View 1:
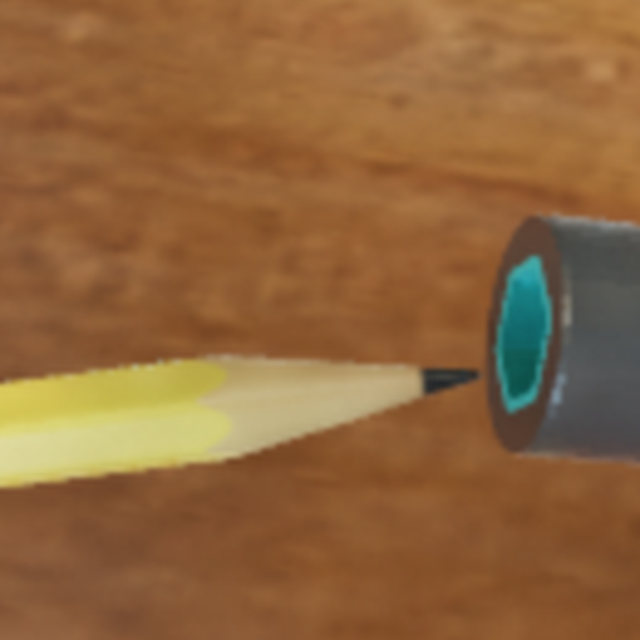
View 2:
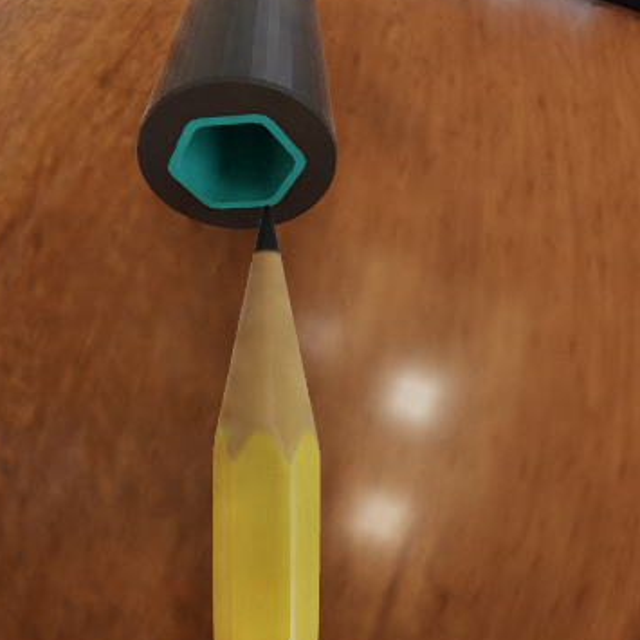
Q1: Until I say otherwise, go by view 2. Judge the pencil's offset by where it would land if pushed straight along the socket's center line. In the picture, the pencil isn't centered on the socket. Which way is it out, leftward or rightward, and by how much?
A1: Rightward, 3 mm
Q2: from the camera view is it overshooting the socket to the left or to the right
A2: to the right
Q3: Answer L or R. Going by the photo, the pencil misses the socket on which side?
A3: R
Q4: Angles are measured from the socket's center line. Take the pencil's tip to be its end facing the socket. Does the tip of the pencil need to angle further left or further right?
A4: Further right
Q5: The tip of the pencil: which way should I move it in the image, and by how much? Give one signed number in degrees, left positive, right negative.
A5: -2°
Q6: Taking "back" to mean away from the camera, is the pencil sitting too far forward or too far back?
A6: too far back
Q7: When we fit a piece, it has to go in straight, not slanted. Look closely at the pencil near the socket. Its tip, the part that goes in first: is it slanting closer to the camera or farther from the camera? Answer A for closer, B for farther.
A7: A
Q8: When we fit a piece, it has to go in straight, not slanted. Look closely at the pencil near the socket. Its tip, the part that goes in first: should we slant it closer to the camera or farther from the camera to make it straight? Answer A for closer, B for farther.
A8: B
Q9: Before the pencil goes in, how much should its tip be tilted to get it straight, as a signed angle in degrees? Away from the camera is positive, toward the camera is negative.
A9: +20°
